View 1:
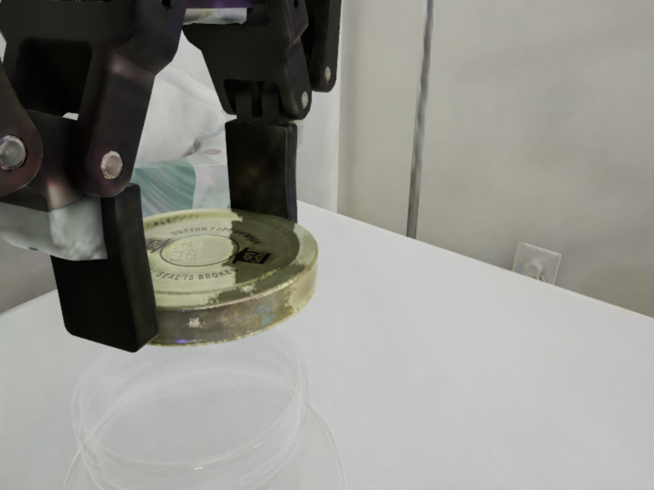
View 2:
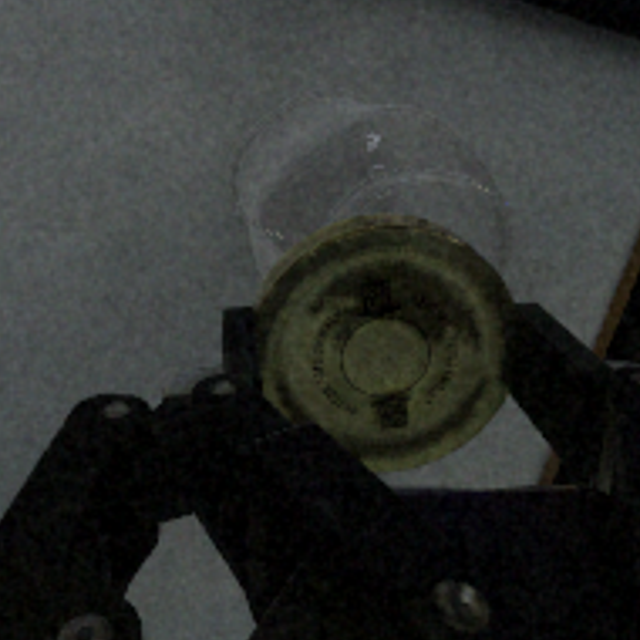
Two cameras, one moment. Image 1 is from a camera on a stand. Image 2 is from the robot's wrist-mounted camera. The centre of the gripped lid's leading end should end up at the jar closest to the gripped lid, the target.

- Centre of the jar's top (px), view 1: (193, 373)
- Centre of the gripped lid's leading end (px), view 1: (204, 281)
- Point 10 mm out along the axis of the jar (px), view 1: (189, 344)
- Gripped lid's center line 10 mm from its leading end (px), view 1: (201, 249)
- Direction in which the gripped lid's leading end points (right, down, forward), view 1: [-0.02, 0.91, 0.41]
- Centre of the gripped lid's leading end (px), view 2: (374, 338)
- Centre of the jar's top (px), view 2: (429, 282)
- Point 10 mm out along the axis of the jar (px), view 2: (443, 294)
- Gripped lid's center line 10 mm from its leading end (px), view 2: (383, 356)
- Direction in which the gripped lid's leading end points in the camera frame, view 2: [-0.01, -0.29, 0.96]
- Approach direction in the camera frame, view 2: [-0.08, -0.26, 0.96]
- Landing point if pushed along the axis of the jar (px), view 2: (358, 314)
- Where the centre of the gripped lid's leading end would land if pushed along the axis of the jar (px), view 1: (208, 325)
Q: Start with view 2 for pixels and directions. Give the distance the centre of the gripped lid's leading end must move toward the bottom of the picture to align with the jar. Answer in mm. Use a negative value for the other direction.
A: -9.0
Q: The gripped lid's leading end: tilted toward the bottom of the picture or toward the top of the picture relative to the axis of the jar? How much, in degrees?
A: 2° up
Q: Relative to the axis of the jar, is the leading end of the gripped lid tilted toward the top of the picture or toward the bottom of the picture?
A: Up
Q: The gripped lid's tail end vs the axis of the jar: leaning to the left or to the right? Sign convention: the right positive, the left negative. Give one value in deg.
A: -4
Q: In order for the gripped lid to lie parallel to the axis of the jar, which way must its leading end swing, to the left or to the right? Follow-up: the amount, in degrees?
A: 4° left
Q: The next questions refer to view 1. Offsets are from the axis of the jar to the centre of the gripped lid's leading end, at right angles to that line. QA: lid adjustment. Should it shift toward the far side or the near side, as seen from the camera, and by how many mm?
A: Near side, 20.4 mm
